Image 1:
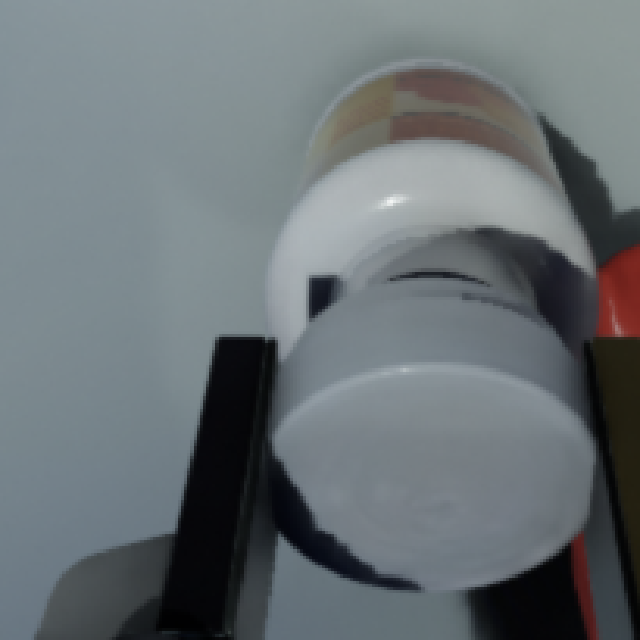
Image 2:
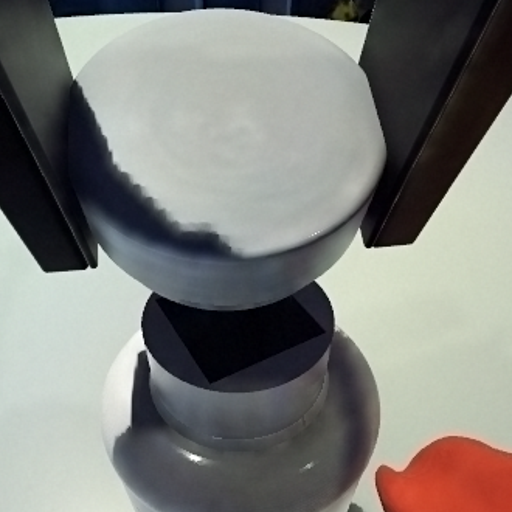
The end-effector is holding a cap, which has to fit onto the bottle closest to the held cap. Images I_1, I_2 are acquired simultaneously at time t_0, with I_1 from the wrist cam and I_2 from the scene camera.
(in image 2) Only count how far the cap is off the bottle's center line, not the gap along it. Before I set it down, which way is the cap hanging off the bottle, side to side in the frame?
Left
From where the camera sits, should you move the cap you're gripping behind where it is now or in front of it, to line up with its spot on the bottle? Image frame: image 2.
In front
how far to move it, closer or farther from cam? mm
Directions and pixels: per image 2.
closer, 8 mm
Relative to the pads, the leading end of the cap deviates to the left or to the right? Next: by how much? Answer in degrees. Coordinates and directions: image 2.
1 degree left
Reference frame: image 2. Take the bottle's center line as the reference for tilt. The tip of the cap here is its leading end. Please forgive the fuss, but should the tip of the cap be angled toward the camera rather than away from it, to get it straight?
Yes
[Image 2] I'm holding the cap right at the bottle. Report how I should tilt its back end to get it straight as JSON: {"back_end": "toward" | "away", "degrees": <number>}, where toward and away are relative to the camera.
{"back_end": "away", "degrees": 19}
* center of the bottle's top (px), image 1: (433, 374)
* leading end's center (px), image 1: (427, 383)
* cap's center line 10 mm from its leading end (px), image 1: (429, 449)
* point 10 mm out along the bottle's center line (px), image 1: (434, 411)
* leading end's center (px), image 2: (224, 202)
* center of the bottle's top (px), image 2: (237, 314)
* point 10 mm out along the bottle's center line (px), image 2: (236, 267)
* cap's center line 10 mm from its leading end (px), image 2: (225, 152)
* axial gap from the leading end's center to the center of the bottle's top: 16 mm
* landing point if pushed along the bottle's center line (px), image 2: (227, 284)
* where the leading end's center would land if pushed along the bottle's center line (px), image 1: (427, 325)
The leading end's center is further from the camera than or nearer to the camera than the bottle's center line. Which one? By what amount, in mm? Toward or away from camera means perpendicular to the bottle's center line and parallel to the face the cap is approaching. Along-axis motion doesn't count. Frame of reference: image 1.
8 mm nearer
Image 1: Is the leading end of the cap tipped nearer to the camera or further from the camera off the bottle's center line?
nearer
